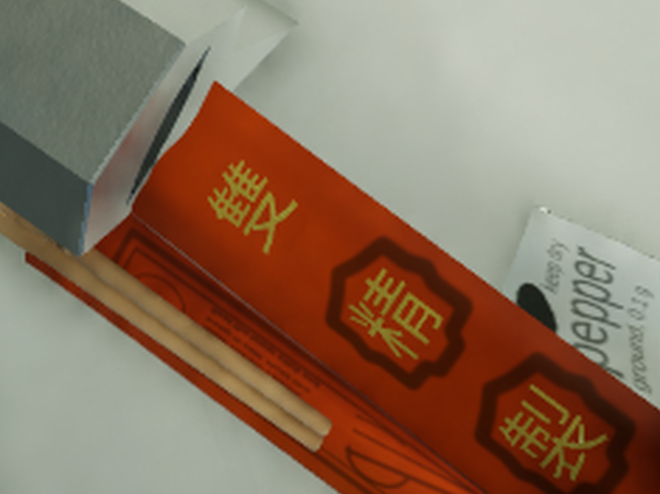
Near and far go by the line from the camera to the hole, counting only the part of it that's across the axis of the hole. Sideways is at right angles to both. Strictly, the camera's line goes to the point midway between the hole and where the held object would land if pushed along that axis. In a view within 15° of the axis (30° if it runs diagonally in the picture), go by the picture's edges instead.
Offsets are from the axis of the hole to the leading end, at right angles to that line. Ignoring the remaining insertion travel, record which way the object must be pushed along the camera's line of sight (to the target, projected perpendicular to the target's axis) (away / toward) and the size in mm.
Away, 5.2 mm
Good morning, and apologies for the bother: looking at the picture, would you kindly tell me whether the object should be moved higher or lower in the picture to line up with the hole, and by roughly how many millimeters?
Higher, by 2.2 mm
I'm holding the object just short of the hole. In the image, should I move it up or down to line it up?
up
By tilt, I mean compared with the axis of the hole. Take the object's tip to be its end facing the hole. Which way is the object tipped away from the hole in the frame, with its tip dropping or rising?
rising
